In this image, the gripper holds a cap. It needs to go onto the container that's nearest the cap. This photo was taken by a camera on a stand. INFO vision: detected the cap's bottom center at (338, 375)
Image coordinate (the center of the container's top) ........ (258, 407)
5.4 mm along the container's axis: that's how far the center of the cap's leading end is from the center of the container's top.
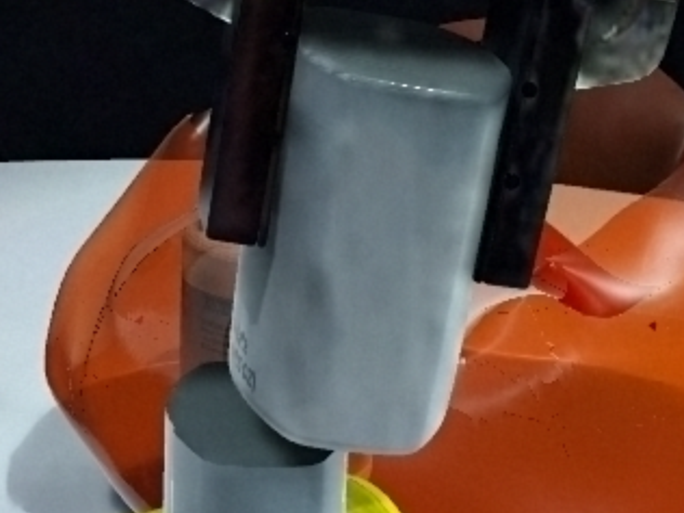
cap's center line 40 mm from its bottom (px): (386, 89)
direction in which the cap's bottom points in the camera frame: [-0.18, 0.88, 0.44]
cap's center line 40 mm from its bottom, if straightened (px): (357, 81)
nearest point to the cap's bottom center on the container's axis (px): (260, 371)
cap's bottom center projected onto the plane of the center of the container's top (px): (336, 410)
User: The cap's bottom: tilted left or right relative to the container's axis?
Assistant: left
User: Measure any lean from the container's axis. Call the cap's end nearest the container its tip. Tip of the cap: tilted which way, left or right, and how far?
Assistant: 5.3° to the left
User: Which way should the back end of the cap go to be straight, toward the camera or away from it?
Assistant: Away from the camera, by 3.8°.
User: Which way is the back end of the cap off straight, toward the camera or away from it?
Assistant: Toward the camera, by 3.8°.
